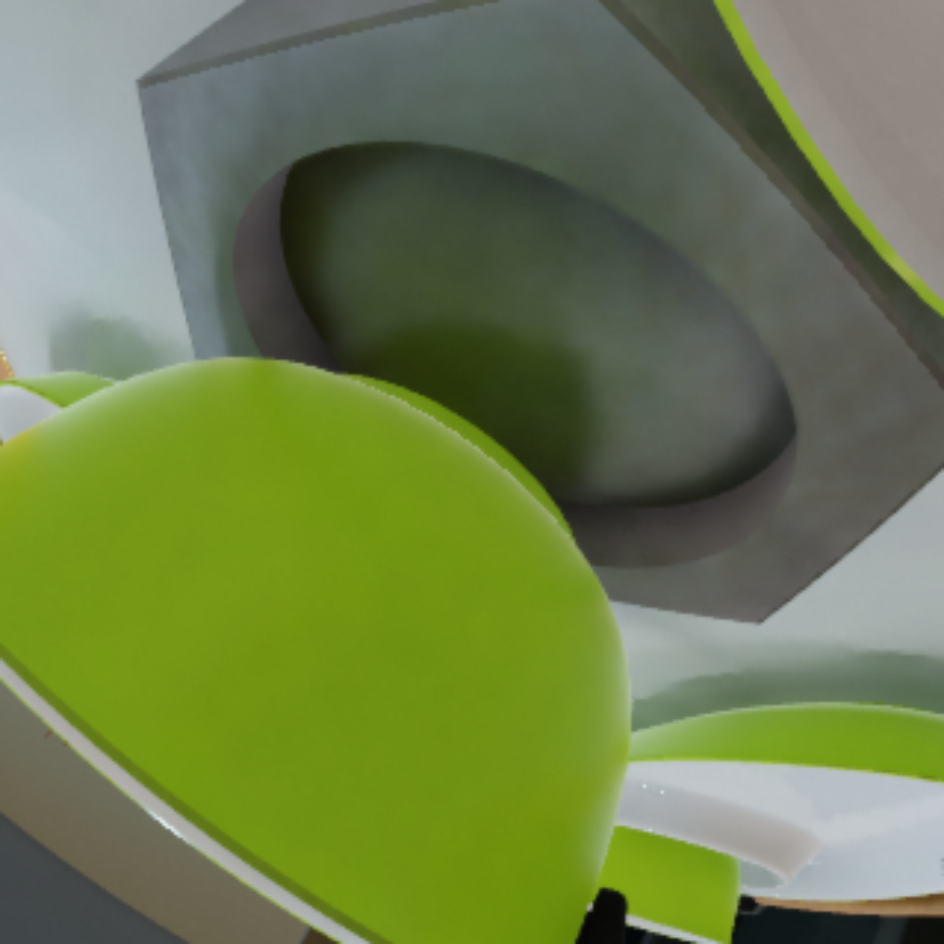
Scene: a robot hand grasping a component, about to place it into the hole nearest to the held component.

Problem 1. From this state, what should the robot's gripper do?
Tilt the component's rear end 6° right and 6° away from the camera, pivoting on its leading end. Shift the component 1.0 mm right and 30.9 mm toward the camera. Then guide it straight in.

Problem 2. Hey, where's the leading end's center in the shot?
[417, 512]

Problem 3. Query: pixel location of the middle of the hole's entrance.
[487, 402]

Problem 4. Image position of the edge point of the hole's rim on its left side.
[232, 256]

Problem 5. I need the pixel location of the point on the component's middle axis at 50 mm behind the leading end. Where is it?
[236, 742]

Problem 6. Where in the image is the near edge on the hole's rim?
[599, 198]

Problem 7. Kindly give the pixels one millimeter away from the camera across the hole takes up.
3.7

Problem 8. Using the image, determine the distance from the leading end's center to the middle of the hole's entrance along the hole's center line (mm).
6.8 mm

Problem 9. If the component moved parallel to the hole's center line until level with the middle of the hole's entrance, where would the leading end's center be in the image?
[435, 481]
